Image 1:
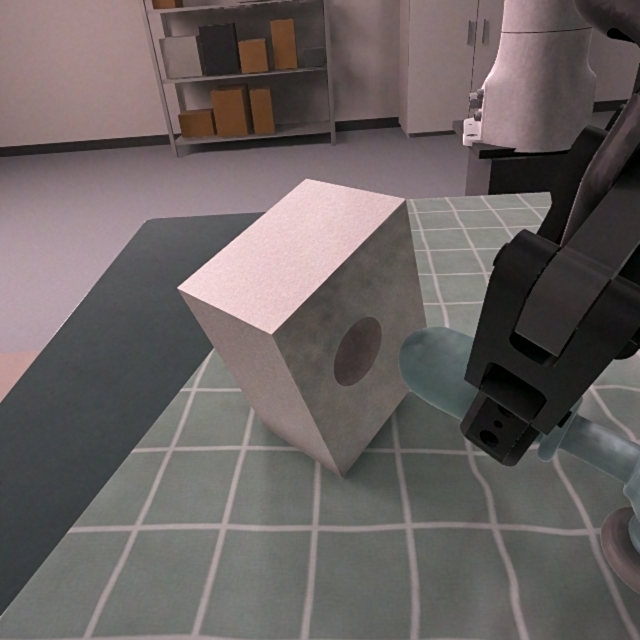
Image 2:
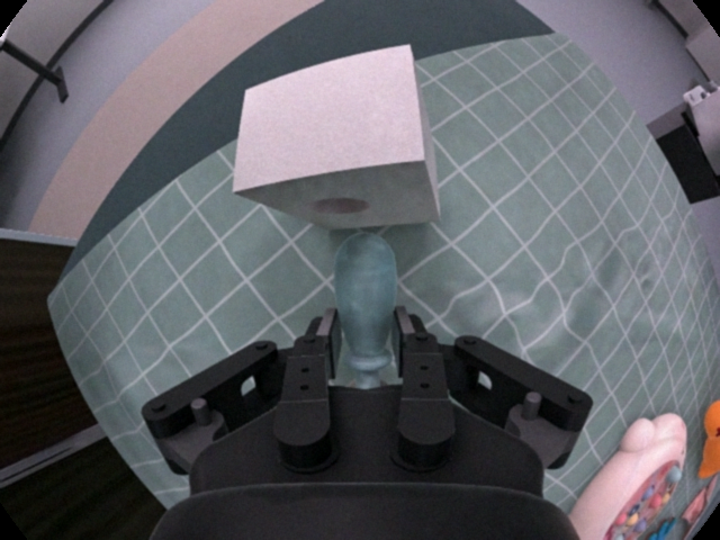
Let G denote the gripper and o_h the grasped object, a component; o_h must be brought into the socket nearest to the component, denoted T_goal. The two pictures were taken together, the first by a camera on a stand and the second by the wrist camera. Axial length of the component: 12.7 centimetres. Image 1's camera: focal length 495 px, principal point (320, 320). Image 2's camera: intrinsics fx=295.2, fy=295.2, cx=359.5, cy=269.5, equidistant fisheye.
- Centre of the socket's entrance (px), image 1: (358, 351)
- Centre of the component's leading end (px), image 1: (403, 345)
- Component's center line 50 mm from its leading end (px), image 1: (517, 405)
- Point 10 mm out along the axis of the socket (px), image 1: (377, 360)
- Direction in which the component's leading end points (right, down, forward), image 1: [-0.74, -0.41, 0.53]
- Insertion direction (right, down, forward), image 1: [-0.74, -0.32, 0.60]
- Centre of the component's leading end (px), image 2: (364, 232)
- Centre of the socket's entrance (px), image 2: (339, 206)
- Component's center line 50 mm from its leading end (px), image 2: (366, 329)
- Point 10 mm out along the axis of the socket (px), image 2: (339, 225)
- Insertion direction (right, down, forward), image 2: [-0.02, -1.00, 0.05]
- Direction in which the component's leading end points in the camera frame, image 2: [-0.03, -1.00, -0.06]
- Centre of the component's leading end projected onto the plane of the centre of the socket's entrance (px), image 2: (363, 204)
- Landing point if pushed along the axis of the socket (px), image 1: (376, 334)
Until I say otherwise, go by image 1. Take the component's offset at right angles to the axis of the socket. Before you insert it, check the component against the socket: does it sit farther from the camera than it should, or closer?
Farther
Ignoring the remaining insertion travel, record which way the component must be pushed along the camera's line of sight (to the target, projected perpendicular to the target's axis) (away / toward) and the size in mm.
Toward, 8 mm
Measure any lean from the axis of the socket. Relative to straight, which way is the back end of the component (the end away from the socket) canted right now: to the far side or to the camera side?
Far side
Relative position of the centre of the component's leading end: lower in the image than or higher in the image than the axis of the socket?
Higher
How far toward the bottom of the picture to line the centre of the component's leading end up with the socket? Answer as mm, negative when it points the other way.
10
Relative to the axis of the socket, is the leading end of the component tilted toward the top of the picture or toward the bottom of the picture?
Up
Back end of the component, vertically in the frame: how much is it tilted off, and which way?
5°, down
